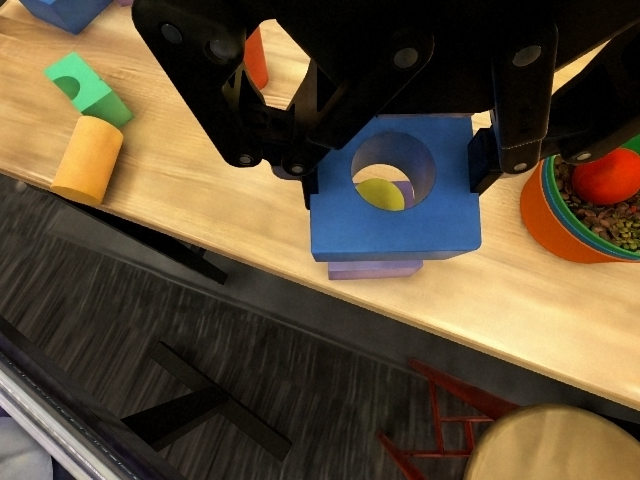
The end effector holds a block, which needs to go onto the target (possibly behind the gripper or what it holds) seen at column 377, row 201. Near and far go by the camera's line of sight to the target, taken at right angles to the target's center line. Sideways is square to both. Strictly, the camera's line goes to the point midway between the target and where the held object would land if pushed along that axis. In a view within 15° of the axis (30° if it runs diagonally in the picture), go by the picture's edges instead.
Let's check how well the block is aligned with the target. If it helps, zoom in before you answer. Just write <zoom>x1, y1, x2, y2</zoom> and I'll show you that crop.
<zoom>260, 90, 490, 320</zoom>
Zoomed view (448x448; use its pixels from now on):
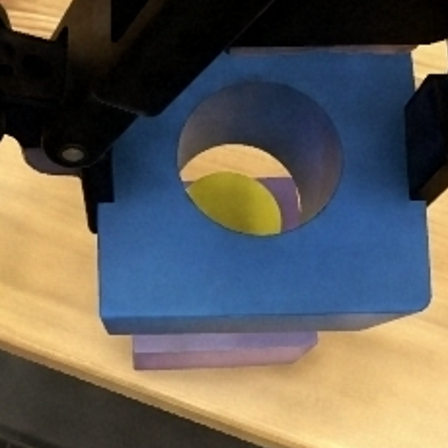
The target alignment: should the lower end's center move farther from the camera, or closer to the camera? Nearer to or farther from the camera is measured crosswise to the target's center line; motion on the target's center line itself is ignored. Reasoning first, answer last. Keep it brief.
Lower end at [233, 205], target at [229, 217]
Gap along the axis ≈ 39.1 mm
Pushed straight on, it lands at [216, 254]
Its miss has a component of 39.4 px closer to the camera
Scale that way ≈ 2.54 px/mm
Offset = 39.4 / 2.54 = 15.5 mm
Final answer: farther
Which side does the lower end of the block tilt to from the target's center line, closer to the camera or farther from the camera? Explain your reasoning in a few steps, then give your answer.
If it were straight, the block would be seen about 28° from end-on
It's seen about 20° from end-on
Its top leans 28 - 20 = 8° closer to the camera, so its lower end points farther from the camera
Final answer: farther
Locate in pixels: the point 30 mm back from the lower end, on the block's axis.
[252, 168]
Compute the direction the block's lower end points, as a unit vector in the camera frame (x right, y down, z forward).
[0.03, 0.16, 0.99]
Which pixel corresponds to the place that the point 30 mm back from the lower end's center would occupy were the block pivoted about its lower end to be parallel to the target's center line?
[252, 150]
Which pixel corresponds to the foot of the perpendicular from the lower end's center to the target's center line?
[248, 161]
